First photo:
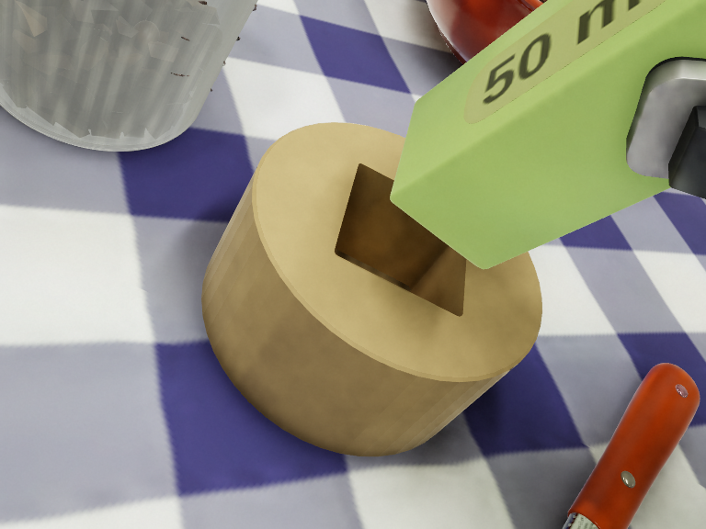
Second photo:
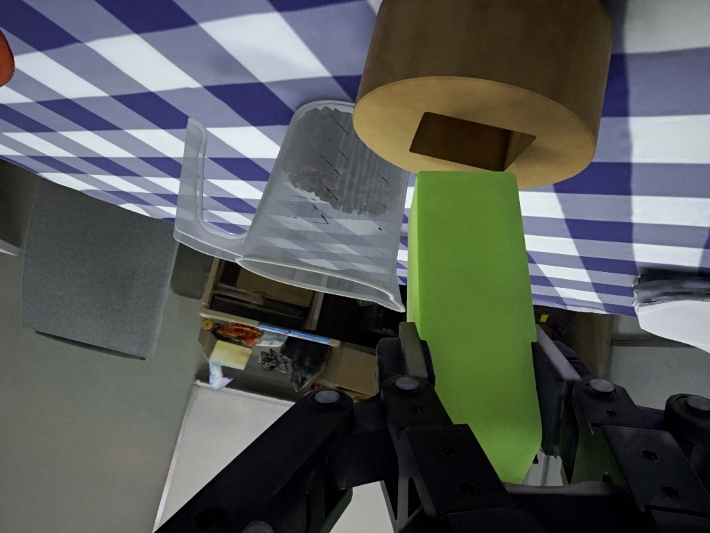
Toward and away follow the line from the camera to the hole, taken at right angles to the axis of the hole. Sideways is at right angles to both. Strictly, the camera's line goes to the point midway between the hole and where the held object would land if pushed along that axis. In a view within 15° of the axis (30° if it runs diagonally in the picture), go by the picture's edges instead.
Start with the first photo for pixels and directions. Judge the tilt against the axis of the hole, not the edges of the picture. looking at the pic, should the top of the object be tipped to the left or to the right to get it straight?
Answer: left
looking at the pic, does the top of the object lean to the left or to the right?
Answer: right
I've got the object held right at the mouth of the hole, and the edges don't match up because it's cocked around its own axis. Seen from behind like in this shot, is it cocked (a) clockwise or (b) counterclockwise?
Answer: b
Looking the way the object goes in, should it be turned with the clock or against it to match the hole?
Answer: With it
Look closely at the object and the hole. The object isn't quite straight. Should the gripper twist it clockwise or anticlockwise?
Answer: clockwise
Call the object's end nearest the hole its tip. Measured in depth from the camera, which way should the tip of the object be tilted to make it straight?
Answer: Toward the camera
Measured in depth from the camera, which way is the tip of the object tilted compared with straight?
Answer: Away from the camera
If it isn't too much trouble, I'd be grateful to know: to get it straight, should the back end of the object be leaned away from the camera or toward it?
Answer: Away
